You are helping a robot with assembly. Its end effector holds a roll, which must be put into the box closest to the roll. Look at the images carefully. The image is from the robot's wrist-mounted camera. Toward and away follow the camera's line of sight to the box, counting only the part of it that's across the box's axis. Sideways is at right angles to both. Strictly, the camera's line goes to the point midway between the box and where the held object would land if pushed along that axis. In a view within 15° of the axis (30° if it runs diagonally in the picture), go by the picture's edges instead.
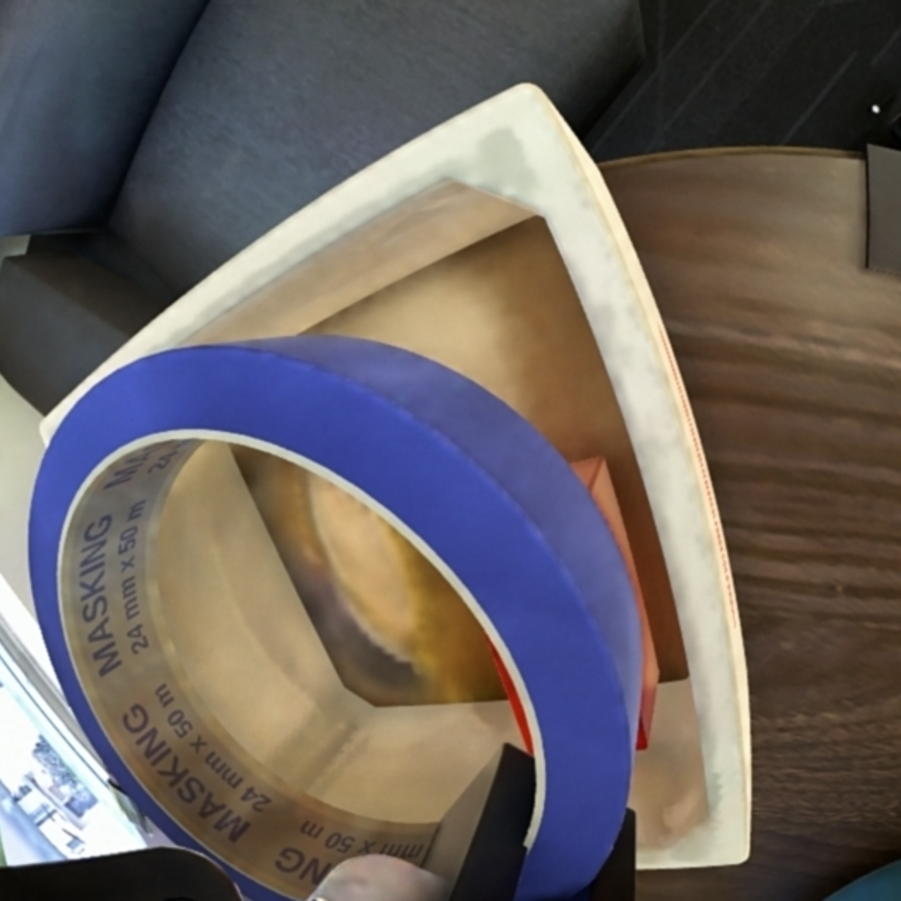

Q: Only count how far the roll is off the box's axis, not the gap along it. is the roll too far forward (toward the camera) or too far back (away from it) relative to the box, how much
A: too far forward, 7 mm

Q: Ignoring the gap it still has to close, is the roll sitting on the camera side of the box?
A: Yes

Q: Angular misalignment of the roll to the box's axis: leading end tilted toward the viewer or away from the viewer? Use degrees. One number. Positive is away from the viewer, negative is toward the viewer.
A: 6

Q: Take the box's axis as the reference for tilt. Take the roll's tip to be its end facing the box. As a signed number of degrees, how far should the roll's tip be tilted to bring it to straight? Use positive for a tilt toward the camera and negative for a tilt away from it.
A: +6°
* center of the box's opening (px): (331, 632)
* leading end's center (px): (329, 647)
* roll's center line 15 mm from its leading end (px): (277, 697)
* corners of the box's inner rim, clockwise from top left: (54, 440), (509, 141), (717, 847), (262, 818)
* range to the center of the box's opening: 10.7 cm
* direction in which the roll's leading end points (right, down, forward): [0.44, -0.30, 0.85]
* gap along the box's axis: 9 mm
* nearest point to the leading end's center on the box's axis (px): (303, 659)
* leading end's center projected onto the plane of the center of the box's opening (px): (356, 619)
